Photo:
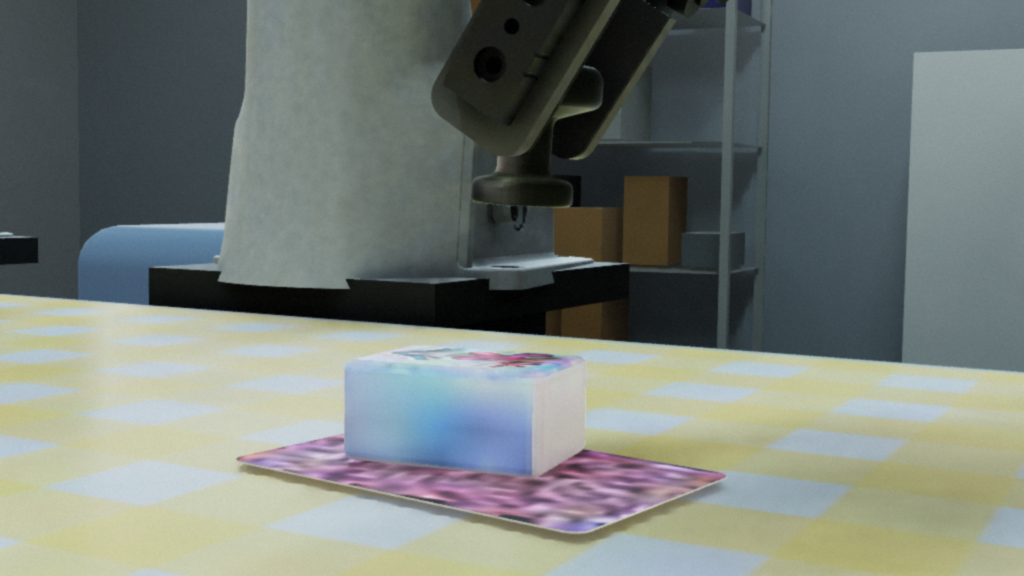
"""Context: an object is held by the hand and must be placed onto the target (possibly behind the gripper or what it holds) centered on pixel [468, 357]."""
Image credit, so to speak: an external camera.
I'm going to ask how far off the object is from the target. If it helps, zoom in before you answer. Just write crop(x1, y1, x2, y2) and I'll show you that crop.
crop(250, 10, 750, 510)
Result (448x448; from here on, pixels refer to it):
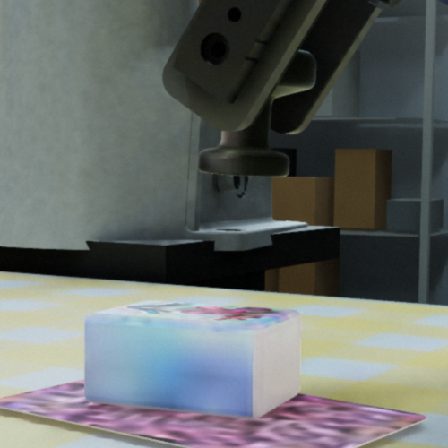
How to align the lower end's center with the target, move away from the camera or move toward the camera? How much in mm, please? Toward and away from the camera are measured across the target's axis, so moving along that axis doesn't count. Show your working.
Lower end at (242, 174), target at (195, 311)
Gap along the axis ≈ 31.5 mm
Pushed straight on, it lands at (240, 309)
Its miss has a component of 2.5 px away from the camera
Scale that way ≈ 0.58 px/mm
Offset = 2.5 / 0.58 = 4.3 mm
Answer: Toward, 4.3 mm
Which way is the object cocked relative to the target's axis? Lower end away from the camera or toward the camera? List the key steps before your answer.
If it were straight, the object would be seen about 89° from end-on
It's seen about 88° from end-on
Its rear end leans 89 - 88 = 1° toward the camera, so its lower end points away from the camera
Answer: Away
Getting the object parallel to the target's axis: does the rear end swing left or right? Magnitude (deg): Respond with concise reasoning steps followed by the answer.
Lower end at (242, 174)
10 mm back along its center line: (245, 130)
If it were straight, that would be at (243, 130)
The difference has a component of 1.8 px right
At about 4.34 px/mm, that's 1.8 / 4.34 = 0.4 mm
Its rear end leans asin(0.4 / 10) = 2° that way, so its lower end points left
Answer: Left, 2°
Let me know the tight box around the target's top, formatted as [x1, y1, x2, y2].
[81, 298, 304, 325]
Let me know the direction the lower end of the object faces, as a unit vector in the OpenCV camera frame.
[-0.06, 0.99, 0.11]
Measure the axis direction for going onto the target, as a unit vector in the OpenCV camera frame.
[-0.01, 1.00, 0.08]
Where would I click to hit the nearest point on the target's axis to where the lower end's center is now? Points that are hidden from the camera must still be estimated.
(197, 173)
